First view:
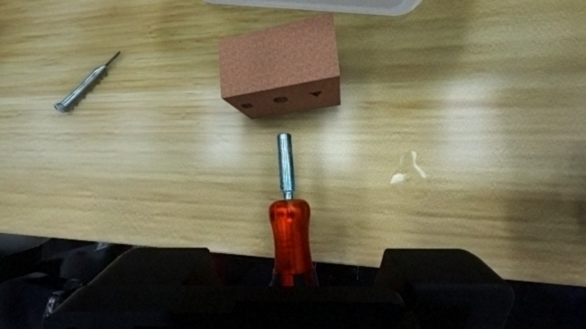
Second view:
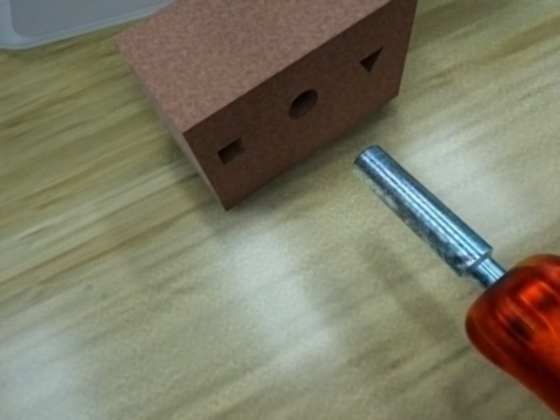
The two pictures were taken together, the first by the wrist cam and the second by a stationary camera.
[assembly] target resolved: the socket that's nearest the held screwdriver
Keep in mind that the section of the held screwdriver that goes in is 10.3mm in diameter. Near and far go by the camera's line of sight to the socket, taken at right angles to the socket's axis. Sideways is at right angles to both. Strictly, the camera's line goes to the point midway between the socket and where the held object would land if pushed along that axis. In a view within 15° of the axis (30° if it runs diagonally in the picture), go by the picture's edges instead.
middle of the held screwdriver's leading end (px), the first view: [284, 135]
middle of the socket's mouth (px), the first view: [280, 100]
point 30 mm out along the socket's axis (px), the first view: [283, 138]
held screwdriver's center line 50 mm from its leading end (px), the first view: [289, 205]
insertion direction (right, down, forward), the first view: [-0.08, -0.99, 0.11]
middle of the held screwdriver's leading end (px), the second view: [365, 159]
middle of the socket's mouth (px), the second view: [303, 104]
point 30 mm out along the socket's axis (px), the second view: [365, 170]
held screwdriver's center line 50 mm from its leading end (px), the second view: [510, 295]
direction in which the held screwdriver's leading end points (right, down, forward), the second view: [-0.57, -0.68, 0.47]
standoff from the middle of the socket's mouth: 28 mm
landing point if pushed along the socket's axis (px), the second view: [305, 97]
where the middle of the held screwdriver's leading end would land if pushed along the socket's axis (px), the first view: [280, 98]

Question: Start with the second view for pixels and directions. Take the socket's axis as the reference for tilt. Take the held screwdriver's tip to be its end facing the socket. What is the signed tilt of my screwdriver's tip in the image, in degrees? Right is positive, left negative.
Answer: -3°

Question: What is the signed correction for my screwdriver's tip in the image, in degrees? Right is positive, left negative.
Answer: 3°

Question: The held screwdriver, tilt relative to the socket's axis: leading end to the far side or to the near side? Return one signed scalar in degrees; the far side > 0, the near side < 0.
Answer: 4

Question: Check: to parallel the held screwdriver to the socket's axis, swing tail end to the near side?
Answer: no

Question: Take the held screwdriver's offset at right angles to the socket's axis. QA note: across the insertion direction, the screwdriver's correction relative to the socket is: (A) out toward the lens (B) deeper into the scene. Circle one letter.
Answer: B

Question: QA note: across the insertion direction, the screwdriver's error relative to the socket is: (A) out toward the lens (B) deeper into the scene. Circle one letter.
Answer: A

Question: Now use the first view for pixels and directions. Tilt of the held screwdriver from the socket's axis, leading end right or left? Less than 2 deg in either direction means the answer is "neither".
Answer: neither
